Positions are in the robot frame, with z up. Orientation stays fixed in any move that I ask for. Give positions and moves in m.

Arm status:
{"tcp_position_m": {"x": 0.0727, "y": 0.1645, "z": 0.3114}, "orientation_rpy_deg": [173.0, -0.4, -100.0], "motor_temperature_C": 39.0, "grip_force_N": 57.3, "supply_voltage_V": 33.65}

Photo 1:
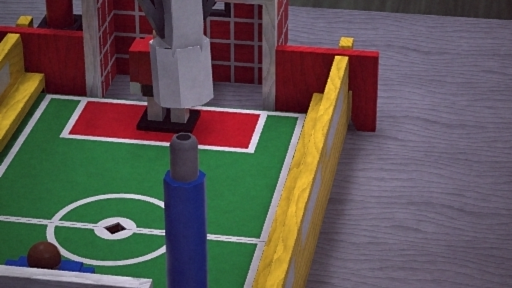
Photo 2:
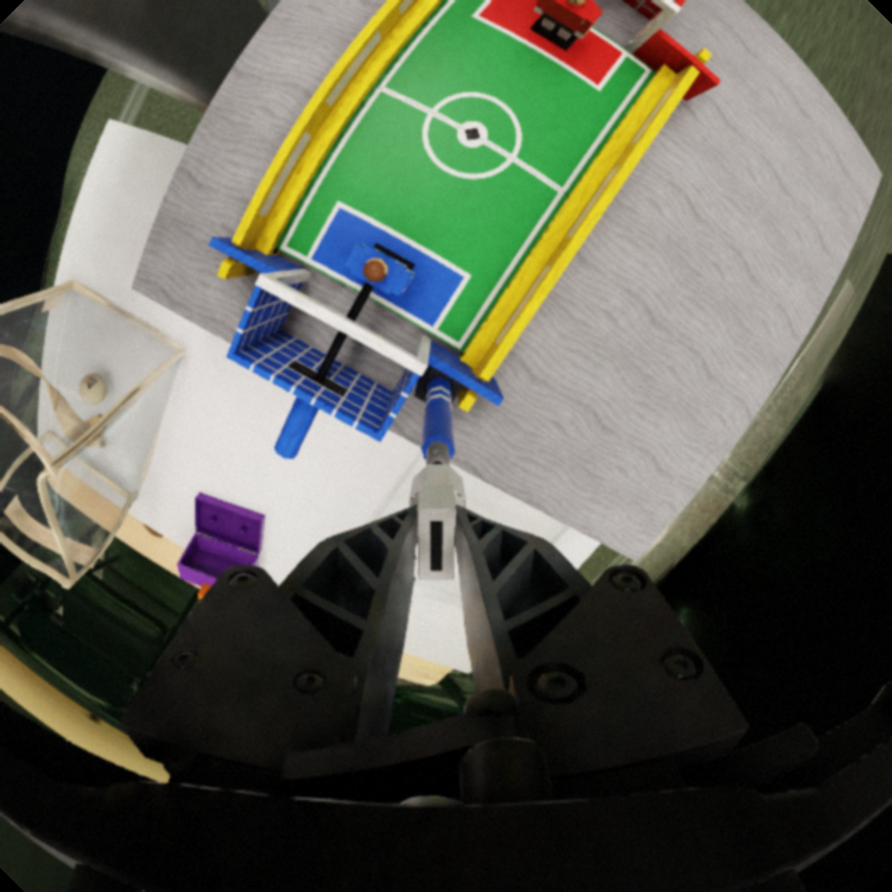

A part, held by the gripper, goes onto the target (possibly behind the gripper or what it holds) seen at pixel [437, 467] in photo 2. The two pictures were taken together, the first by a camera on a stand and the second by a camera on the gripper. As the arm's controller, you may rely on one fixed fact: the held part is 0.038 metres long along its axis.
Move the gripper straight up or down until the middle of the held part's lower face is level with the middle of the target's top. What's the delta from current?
{"x": 0.0000, "y": 0.0000, "z": -0.0128}
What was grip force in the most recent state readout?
57.3 N
